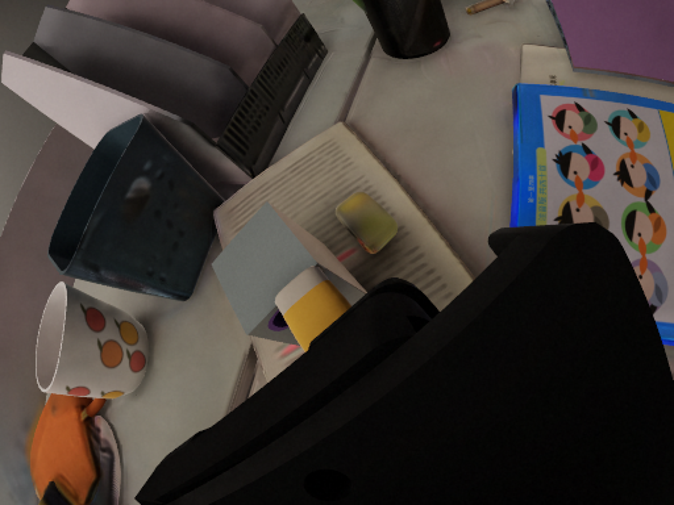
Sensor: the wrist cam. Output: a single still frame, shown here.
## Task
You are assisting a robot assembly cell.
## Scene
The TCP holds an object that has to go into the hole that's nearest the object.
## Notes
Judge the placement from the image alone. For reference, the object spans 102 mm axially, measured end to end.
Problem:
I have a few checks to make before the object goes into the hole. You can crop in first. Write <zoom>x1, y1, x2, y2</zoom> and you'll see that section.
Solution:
<zoom>210, 180, 380, 350</zoom>
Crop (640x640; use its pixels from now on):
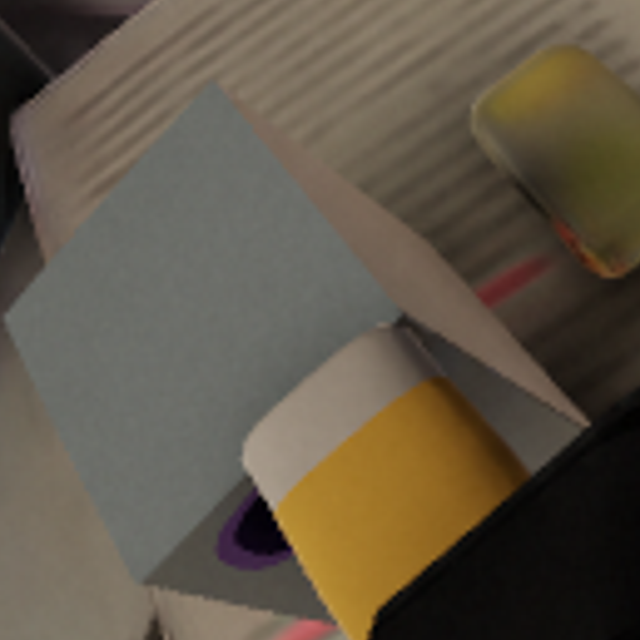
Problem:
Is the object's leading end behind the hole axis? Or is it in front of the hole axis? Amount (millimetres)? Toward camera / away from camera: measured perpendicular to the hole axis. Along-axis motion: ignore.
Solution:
20 mm in front
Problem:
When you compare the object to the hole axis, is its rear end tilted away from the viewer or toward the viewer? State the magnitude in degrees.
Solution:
11° away
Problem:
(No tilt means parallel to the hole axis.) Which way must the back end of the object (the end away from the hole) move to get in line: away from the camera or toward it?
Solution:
Toward it
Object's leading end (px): (320, 388)
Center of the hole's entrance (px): (333, 472)
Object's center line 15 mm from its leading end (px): (390, 487)
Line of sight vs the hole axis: 59°
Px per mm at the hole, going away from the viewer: 3.9
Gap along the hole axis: 1 mm
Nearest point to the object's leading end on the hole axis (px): (338, 480)
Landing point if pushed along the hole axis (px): (314, 380)
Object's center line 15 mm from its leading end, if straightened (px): (385, 477)
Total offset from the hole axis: 20 mm
